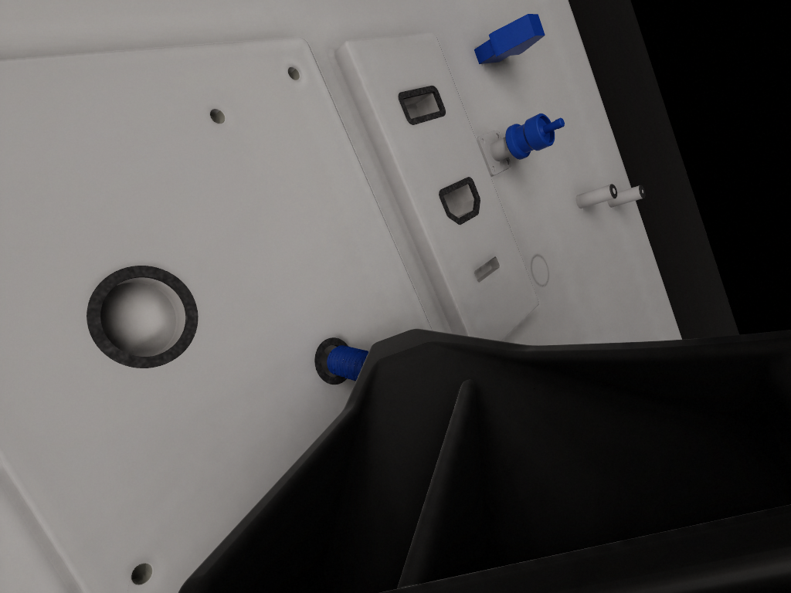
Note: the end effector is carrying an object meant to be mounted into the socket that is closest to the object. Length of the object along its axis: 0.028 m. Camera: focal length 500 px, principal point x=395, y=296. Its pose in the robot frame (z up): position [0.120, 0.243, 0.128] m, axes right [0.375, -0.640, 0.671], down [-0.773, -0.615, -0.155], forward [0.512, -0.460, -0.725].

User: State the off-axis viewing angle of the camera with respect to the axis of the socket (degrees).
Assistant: 35.5
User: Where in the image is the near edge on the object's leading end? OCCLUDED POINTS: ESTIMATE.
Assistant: x=326, y=361
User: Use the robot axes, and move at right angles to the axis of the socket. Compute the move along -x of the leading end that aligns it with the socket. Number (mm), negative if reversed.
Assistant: 0.0
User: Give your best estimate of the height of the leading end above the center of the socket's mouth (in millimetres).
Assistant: 2.4
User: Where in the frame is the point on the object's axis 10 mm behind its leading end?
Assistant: x=361, y=365
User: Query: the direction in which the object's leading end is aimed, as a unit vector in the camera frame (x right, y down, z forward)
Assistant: [-0.64, -0.05, 0.77]
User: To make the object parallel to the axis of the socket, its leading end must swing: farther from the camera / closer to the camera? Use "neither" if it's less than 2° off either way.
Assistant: Closer
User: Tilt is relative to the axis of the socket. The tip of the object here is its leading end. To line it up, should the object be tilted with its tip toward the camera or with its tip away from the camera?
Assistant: Tilt it 3.3° with its tip toward the camera.
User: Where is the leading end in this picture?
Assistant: x=339, y=360
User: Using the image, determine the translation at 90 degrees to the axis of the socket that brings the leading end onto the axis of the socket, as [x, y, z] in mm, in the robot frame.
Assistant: [0.0, -0.1, 0.0]
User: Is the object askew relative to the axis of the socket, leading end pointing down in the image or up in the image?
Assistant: Up
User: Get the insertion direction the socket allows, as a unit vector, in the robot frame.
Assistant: [0.00, 0.00, -1.00]
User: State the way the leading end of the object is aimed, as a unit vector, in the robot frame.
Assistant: [0.20, 0.08, -0.98]
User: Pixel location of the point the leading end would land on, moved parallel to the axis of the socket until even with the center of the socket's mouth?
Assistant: x=334, y=360
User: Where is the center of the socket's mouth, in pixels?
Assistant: x=334, y=360
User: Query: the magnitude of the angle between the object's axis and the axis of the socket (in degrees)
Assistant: 12.3
